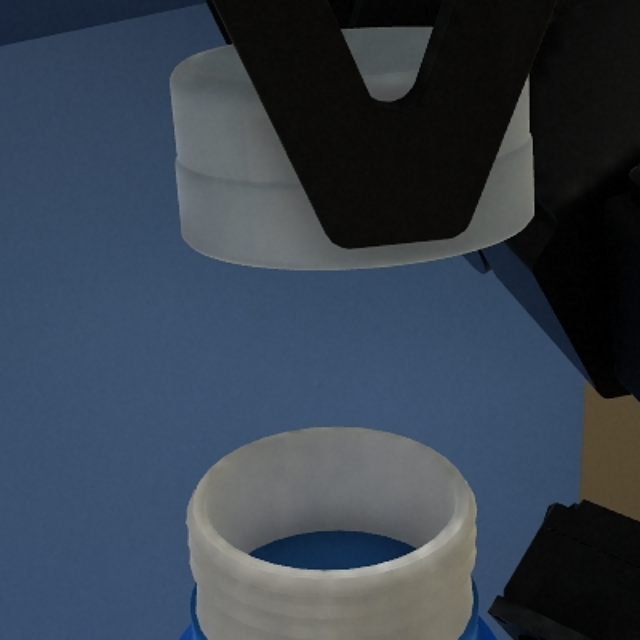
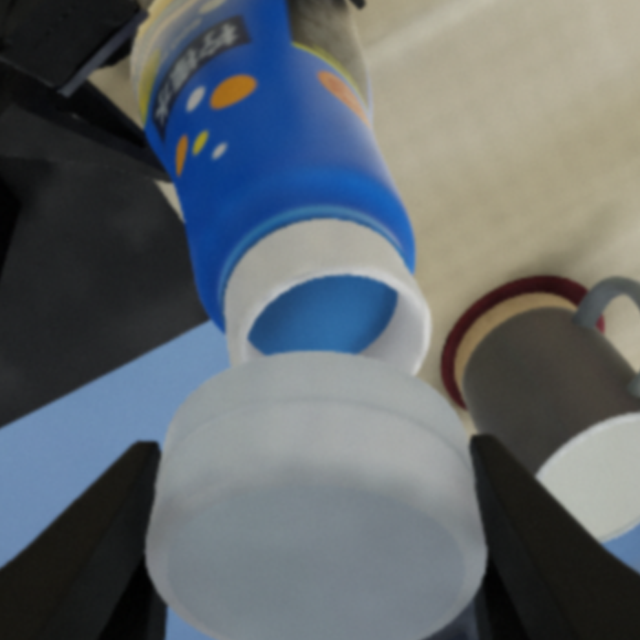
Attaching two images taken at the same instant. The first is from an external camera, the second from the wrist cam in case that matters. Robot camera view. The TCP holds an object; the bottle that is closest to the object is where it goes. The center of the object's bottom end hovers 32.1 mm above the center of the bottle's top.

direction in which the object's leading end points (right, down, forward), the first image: [0.07, 0.94, 0.32]
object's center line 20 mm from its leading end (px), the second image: (315, 581)
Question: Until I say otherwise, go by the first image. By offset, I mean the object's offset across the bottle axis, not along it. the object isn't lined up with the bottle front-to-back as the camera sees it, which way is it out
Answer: back, away from the camera
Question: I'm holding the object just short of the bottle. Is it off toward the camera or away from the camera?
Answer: It's off away from the camera.
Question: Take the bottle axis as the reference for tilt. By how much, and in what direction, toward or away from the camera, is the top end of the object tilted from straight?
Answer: 10.4° away from the camera
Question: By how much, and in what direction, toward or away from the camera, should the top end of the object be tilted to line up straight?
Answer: 10.4° toward the camera
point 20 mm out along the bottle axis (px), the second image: (358, 426)
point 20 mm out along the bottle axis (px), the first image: (325, 352)
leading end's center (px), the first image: (357, 224)
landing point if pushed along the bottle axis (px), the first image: (362, 457)
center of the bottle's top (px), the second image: (333, 350)
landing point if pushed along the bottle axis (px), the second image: (283, 331)
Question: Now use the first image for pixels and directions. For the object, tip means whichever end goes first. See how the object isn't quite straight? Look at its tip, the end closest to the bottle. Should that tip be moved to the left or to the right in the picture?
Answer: Left
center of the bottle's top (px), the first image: (330, 497)
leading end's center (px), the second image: (316, 465)
